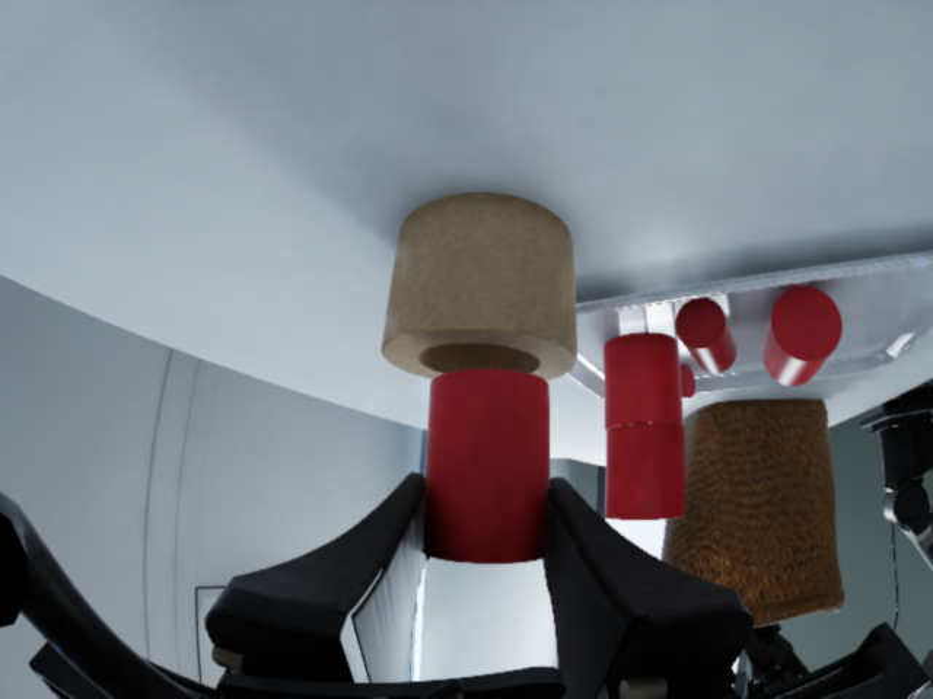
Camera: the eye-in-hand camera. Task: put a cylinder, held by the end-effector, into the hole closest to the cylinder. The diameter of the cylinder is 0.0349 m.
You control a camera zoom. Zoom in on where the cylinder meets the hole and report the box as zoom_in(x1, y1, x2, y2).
zoom_in(350, 240, 690, 580)
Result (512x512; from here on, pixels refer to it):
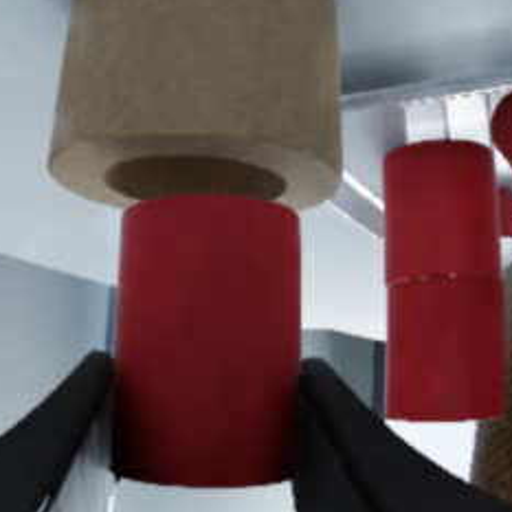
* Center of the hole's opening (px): (194, 185)
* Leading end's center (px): (210, 219)
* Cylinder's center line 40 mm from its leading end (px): (205, 426)
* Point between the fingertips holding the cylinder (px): (205, 398)
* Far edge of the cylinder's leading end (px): (208, 239)
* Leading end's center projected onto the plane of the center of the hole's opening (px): (213, 168)

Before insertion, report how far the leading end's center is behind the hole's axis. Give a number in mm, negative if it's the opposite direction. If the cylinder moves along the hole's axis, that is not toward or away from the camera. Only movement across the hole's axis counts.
-13.0

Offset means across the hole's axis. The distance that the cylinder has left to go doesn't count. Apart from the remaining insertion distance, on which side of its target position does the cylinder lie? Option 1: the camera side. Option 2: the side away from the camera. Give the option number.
1

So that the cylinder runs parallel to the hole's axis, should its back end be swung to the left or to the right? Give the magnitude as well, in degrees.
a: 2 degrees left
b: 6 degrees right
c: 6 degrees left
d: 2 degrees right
a
